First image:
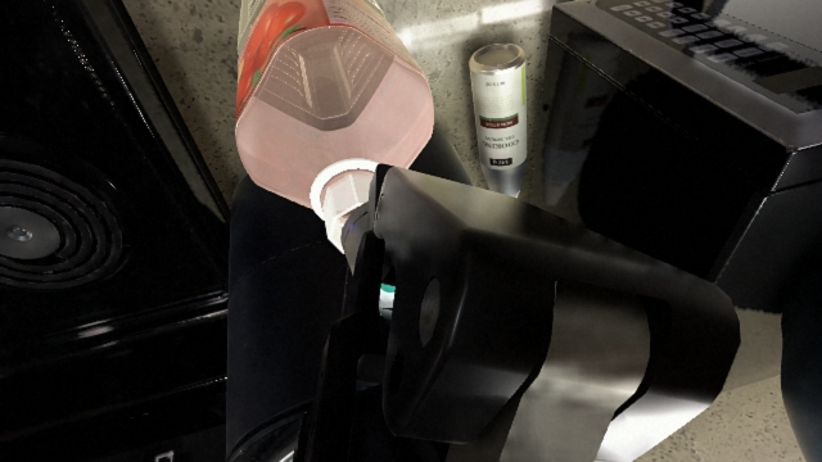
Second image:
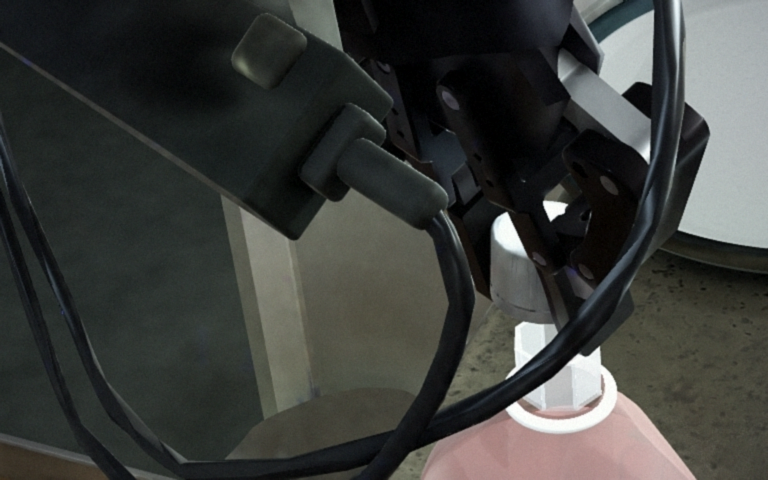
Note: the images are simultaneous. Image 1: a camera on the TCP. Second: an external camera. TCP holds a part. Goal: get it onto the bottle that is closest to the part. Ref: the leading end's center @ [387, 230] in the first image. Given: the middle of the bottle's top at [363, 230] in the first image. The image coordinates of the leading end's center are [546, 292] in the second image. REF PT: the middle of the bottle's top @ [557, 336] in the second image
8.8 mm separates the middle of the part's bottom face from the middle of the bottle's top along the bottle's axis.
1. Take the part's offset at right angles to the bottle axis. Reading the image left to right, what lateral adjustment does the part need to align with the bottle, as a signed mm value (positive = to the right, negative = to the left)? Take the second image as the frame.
+2.1 mm
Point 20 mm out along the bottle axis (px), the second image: [553, 280]
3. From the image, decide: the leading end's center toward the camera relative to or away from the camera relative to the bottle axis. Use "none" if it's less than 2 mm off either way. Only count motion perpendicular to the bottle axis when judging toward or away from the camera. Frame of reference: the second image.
Away
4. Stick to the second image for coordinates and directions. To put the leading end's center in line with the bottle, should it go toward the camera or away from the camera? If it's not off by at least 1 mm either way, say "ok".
Toward
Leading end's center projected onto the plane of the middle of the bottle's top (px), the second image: [548, 316]
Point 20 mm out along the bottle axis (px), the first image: [374, 271]
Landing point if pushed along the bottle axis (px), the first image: [382, 213]
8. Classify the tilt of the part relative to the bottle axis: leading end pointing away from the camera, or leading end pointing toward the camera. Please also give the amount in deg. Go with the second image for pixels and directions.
Toward, 4°
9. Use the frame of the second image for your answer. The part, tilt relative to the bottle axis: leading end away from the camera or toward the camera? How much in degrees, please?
Toward, 4°
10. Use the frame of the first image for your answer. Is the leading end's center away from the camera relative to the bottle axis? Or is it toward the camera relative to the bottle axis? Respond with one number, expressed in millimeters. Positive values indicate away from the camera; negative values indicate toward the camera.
-5.3
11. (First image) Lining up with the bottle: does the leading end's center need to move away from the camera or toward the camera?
Away
